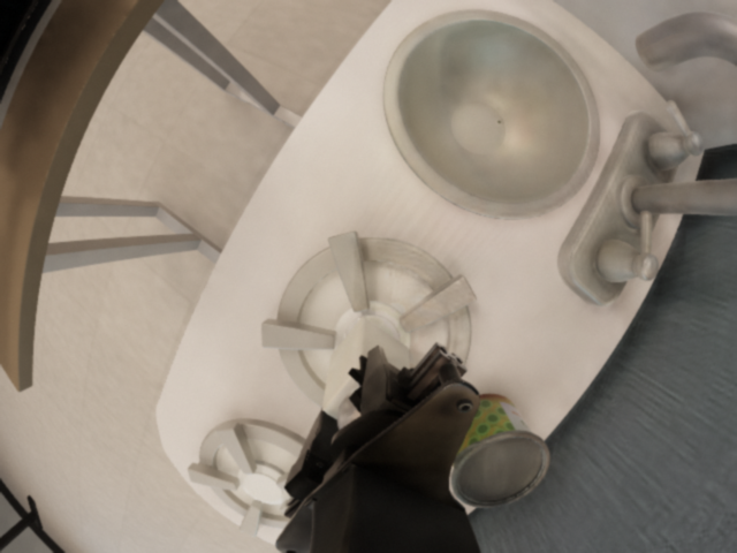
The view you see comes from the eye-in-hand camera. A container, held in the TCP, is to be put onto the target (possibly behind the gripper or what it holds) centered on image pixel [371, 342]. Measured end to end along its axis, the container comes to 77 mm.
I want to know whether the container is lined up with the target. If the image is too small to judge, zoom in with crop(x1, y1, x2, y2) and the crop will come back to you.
crop(310, 290, 430, 410)
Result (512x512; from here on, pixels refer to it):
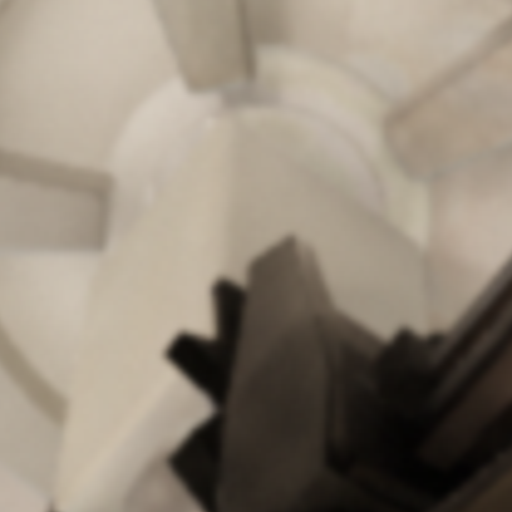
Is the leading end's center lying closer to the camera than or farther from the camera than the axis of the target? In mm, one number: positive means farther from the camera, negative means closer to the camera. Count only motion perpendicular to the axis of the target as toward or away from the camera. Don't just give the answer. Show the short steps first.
Leading end at (252, 272), target at (264, 222)
Gap along the axis ≈ 14.8 mm
Pushed straight on, it lands at (259, 236)
Its miss has a component of 14.9 px farther from the camera
Scale that way ≈ 6.29 px/mm
Offset = 14.9 / 6.29 = 2.4 mm
So: 2.4
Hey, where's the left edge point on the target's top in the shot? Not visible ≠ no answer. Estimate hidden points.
(144, 198)
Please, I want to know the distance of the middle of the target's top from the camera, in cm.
21.0 cm
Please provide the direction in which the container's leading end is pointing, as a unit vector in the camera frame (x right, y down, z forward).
[0.02, -0.21, 0.98]
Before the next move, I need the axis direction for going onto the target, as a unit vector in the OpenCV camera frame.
[0.07, -0.14, 0.99]
